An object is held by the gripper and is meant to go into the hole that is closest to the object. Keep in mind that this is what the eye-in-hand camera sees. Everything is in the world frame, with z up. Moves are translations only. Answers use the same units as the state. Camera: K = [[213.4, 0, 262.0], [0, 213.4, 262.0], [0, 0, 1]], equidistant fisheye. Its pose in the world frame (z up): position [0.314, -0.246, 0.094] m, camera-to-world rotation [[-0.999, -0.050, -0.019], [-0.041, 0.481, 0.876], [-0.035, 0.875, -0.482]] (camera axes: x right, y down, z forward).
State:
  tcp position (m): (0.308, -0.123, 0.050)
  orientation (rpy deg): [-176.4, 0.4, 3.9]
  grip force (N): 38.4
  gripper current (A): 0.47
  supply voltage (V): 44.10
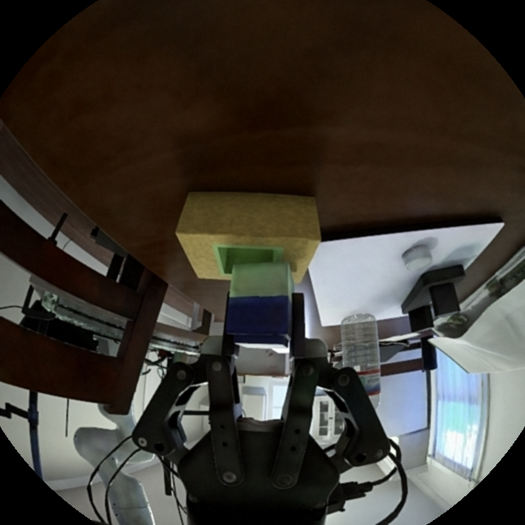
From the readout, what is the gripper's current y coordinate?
-0.123
